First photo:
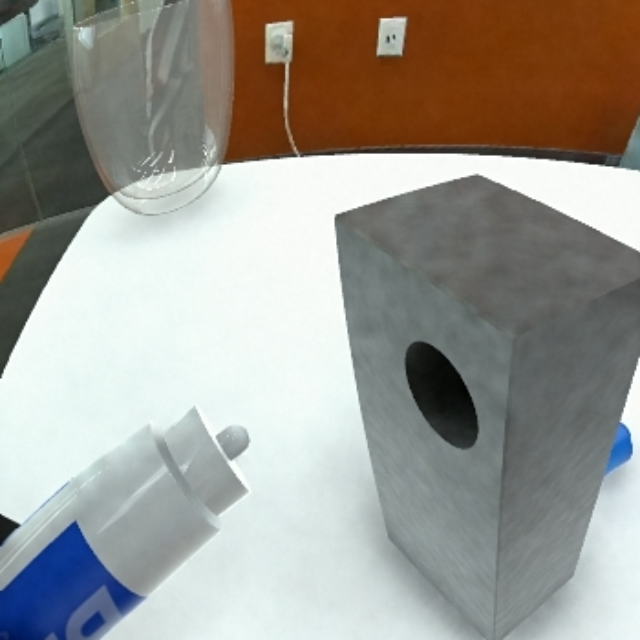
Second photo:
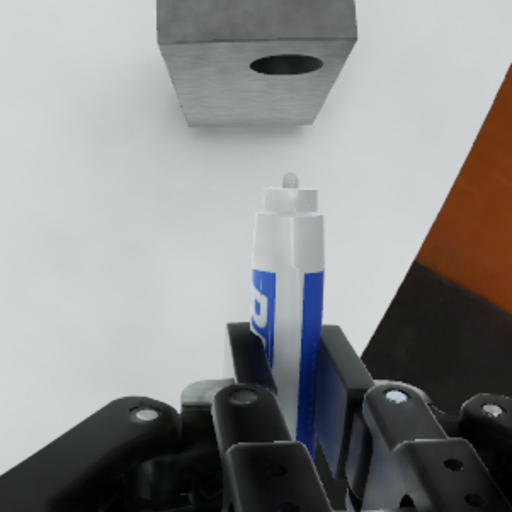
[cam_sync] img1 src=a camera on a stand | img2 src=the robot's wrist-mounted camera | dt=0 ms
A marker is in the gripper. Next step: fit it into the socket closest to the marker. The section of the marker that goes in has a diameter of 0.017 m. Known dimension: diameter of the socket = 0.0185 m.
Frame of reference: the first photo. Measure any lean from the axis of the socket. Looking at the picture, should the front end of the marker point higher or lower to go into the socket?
lower
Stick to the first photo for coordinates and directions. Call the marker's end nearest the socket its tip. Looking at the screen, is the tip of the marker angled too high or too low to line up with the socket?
Too high
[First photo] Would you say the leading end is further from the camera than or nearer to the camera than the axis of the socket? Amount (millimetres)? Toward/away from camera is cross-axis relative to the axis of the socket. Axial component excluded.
Nearer, 7.5 mm
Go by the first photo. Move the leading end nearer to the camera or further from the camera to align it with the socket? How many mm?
Further, 7.5 mm
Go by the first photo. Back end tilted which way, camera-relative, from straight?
Away from the camera.
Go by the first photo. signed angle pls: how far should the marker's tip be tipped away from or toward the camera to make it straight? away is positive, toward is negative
+8°
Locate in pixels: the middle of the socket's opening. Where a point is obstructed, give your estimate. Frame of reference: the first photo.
(439, 396)
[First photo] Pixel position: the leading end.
(247, 431)
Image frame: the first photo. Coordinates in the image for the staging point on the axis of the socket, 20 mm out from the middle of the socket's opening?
(328, 461)
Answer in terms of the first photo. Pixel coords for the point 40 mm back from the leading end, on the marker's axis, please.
(23, 617)
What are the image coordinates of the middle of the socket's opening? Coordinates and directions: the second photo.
(286, 65)
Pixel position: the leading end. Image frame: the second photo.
(290, 172)
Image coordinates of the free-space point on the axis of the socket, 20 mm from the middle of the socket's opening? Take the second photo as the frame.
(290, 142)
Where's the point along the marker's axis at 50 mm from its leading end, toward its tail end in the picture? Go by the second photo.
(284, 382)
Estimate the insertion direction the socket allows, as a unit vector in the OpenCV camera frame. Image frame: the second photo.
[-0.02, -1.00, -0.05]
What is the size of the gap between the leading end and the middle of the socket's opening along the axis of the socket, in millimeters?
28.9 mm
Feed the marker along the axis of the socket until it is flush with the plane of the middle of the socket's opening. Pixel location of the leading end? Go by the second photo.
(284, 51)
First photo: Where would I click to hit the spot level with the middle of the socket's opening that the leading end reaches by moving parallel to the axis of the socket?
(432, 332)
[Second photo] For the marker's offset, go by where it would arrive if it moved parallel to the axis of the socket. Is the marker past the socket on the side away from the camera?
No
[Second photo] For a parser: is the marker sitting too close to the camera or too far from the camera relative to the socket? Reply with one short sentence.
It is too close to the camera.
